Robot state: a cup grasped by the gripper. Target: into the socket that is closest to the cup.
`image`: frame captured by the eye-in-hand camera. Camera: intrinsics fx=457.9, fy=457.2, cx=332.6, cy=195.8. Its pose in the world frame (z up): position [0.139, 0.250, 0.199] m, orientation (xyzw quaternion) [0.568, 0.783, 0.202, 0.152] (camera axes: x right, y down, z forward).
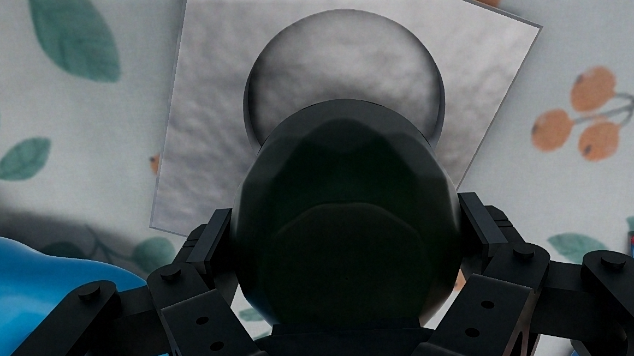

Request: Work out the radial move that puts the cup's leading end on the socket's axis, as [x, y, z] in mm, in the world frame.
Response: [-27.4, -9.6, 0.0]

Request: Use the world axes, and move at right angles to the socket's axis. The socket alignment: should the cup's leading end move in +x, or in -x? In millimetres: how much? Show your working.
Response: Move right ≈ 0.6 mm, along [-0.35, 0.94, 0.00]
Move away from the camera ≈ -29.0 mm, along [0.94, 0.35, 0.00]
x: 0.6 × -0.35 + -29.0 × 0.94 = -27.5 mm
Final answer: -x, 27.5 mm

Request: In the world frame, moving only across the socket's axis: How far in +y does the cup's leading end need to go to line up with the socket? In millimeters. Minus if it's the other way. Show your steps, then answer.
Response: Move right ≈ 0.6 mm, along [-0.35, 0.94, 0.00]
Move away from the camera ≈ -29.0 mm, along [0.94, 0.35, 0.00]
y: 0.6 × 0.94 + -29.0 × 0.35 = -9.6 mm
Final answer: -9.6

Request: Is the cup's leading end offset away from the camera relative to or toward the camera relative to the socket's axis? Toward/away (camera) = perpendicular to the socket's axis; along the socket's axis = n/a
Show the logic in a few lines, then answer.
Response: Leading end at (345, 197), socket at (344, 117)
Gap along the axis ≈ 13.7 mm
Pushed straight in, it lands at (345, 181)
Its miss has a component of 64.3 px away from the camera
Scale that way ≈ 2.22 px/mm
Offset = 64.3 / 2.22 = 29.0 mm
Final answer: Away

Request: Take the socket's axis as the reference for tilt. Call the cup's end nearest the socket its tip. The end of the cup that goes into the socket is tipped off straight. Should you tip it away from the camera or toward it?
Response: toward

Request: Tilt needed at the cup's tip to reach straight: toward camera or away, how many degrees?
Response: Toward, 11°
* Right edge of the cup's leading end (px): (443, 194)
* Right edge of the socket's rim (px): (446, 113)
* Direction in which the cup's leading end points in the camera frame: [0.03, -0.32, 0.95]
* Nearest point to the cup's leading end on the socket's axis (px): (344, 129)
